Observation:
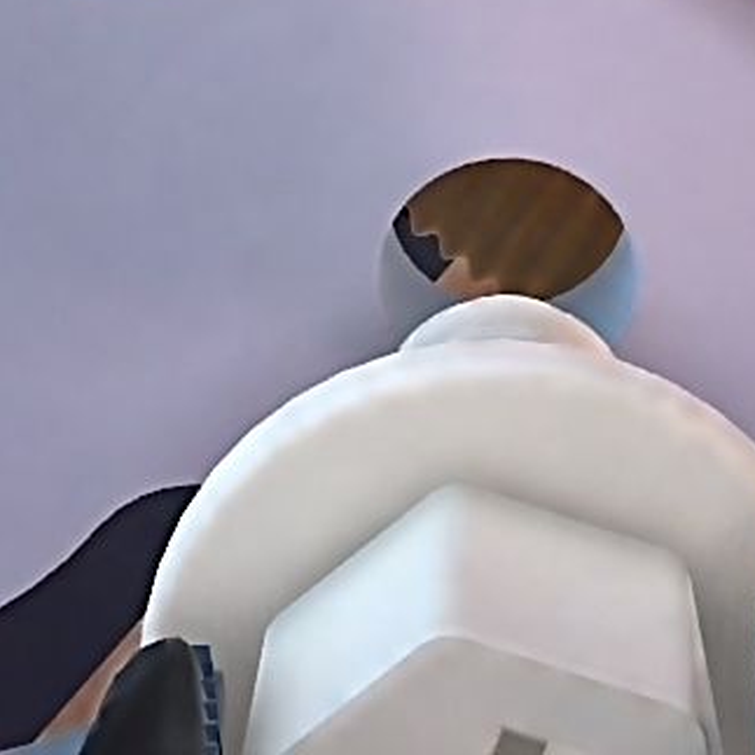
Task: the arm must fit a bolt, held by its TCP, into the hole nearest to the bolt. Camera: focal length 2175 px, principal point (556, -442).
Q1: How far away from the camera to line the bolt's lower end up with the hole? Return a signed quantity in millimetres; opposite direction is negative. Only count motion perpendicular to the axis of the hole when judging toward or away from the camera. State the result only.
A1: -4.0
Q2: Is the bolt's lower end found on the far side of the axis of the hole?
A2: Yes
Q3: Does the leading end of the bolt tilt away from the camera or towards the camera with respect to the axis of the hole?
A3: Away
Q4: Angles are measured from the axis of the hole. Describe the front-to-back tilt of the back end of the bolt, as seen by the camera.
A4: Leaning toward the camera
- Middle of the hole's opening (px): (507, 276)
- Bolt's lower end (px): (498, 389)
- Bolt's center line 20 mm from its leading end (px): (491, 603)
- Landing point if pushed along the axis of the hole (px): (500, 336)
